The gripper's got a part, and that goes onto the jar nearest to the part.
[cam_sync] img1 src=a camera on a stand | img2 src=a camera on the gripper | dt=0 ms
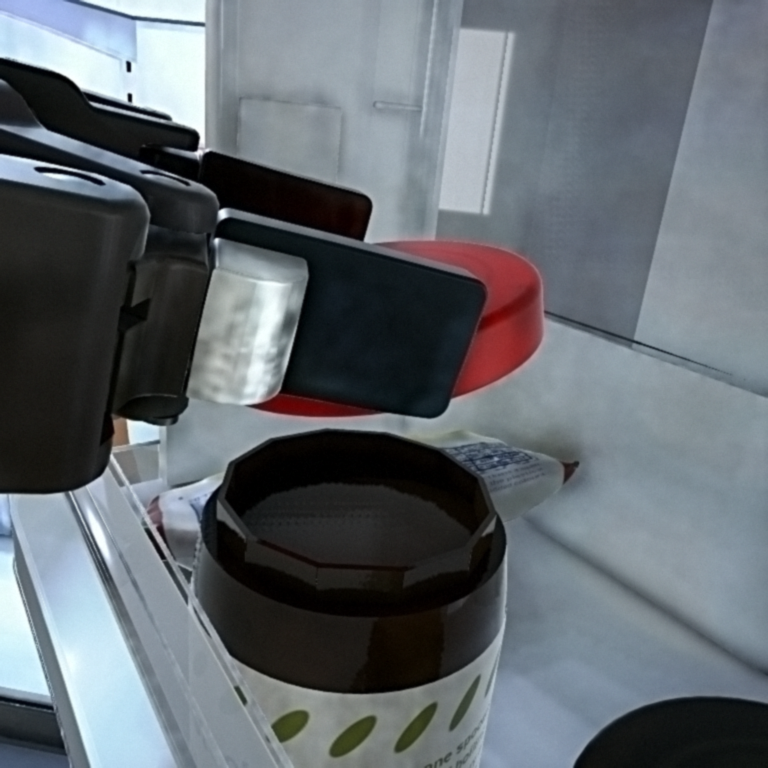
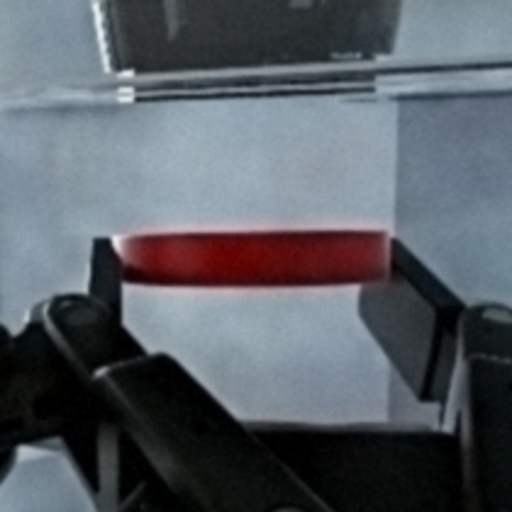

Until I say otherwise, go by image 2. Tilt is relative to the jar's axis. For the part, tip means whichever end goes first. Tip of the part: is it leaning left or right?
Left.
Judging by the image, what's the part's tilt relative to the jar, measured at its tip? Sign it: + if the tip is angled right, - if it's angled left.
-2°
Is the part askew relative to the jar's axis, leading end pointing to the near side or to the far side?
far side
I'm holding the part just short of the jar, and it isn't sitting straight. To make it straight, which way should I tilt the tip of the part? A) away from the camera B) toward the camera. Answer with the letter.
B
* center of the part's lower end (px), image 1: [373, 338]
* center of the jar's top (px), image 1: [358, 486]
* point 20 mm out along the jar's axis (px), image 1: [367, 398]
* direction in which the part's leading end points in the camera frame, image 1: [0.11, 0.90, 0.43]
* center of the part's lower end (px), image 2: [244, 233]
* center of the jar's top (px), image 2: [242, 98]
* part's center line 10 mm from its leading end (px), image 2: [245, 275]
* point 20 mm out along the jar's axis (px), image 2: [242, 183]
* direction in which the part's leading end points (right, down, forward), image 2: [-0.02, -1.00, 0.05]
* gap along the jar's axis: 32.4 mm
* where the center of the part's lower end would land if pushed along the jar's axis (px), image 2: [245, 98]
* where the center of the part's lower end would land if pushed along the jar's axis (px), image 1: [358, 485]
